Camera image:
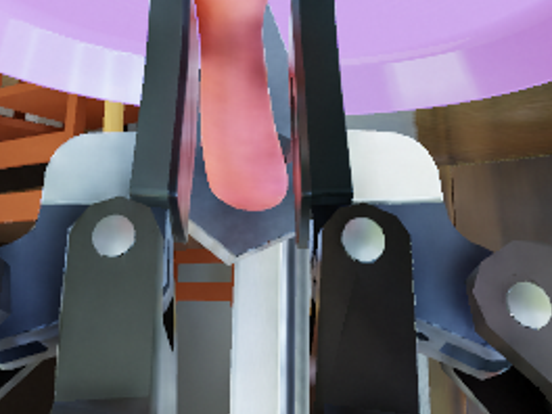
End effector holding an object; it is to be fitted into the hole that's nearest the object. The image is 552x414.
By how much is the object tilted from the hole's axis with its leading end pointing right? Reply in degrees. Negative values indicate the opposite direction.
5
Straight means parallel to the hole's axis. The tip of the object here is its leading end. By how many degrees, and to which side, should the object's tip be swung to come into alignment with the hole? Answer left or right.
5 degrees, left
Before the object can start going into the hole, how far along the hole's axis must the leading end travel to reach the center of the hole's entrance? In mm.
Hard to tell from nearly end-on: probably 0 to 9 mm. A side view would settle it.
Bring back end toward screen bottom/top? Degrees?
Toward screen bottom, 14°
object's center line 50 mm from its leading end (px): [245, 112]
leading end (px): [249, 206]
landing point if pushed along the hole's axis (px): [248, 207]
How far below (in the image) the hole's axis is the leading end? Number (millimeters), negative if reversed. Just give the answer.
16
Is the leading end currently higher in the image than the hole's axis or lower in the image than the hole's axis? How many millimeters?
lower, 16 mm
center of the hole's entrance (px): [247, 145]
